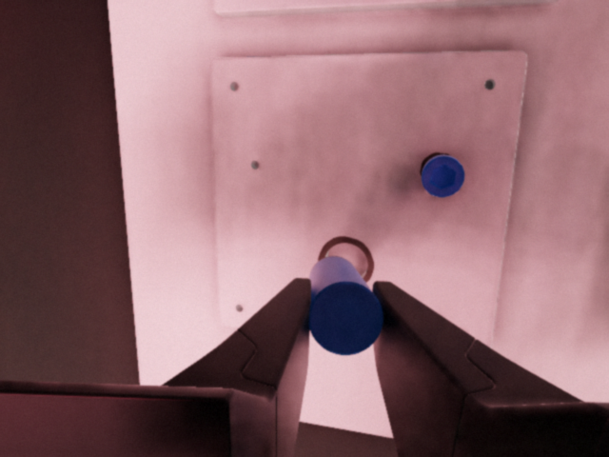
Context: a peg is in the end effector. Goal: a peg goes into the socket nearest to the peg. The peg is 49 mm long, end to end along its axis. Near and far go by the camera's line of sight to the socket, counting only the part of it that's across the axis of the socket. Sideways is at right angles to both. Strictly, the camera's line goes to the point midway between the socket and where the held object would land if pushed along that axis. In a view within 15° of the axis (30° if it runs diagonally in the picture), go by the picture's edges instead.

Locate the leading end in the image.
(333, 280)
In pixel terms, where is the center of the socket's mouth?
(345, 264)
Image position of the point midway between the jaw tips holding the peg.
(334, 299)
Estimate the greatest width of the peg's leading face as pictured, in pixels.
49 px
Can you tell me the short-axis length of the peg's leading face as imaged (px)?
48 px
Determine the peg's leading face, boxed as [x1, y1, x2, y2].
[309, 255, 358, 304]
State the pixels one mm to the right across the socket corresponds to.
2.6
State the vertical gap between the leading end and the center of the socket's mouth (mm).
28.2 mm
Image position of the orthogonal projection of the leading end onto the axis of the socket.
(332, 290)
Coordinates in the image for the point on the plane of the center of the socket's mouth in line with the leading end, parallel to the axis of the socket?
(346, 255)
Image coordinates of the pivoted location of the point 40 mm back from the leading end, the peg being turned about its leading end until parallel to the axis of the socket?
(303, 336)
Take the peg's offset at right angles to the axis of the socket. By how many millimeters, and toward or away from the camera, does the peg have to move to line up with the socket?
3.3 mm away from the camera.
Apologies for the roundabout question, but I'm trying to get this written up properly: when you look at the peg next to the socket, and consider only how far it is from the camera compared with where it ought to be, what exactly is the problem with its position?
It's too close to the camera
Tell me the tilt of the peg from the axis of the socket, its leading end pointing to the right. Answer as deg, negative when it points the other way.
-7
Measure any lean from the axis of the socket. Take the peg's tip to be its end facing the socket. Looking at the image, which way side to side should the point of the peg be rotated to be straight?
Right
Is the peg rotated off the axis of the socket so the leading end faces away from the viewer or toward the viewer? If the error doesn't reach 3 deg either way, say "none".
away
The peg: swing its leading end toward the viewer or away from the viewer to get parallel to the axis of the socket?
toward
